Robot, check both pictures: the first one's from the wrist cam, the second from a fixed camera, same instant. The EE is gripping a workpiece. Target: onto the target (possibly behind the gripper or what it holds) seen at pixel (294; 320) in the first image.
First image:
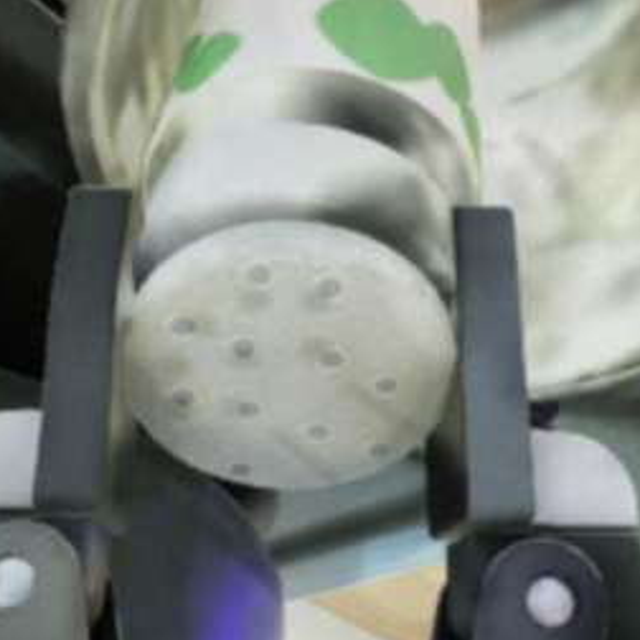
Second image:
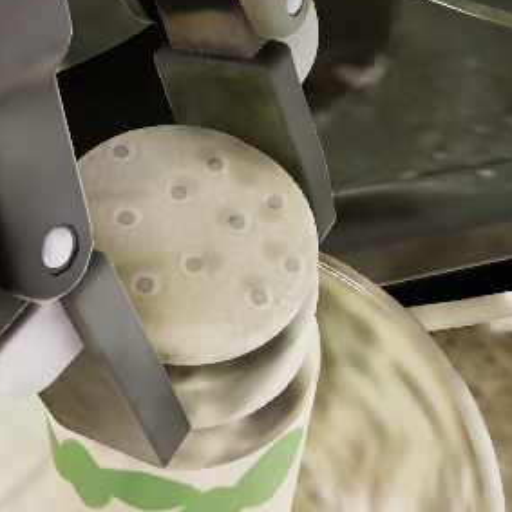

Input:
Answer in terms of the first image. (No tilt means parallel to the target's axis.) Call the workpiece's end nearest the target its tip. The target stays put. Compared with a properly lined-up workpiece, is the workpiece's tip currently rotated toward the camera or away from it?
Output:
The tip is rotated 12° away from the camera.
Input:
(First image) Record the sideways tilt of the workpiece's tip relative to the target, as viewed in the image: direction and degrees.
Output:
Left, 5°
